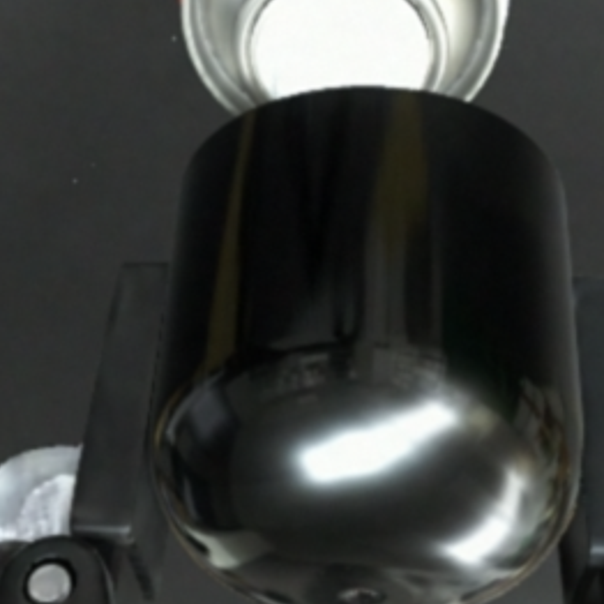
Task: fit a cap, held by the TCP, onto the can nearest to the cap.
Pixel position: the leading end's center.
[369, 217]
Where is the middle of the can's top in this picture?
[335, 106]
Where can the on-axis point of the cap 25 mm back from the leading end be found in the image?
[366, 377]
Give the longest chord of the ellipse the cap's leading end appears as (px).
388
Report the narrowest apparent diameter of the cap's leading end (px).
235
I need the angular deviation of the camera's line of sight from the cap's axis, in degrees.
53
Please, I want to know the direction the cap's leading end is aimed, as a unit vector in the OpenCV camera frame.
[0.05, -0.80, 0.60]
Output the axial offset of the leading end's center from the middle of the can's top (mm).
11.1
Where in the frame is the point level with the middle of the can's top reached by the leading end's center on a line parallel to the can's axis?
[370, 169]
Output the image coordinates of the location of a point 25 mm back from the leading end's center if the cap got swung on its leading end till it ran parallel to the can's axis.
[365, 348]
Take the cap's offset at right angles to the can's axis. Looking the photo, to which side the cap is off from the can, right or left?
Right
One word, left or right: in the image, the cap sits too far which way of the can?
right
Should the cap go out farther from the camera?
No
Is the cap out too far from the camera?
Yes
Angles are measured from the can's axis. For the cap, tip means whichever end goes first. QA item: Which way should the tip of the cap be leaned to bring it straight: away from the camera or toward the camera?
The tip should be leaned 14° away from the camera.
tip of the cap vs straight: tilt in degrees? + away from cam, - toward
-14°
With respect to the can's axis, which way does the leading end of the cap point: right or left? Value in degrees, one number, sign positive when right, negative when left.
-1
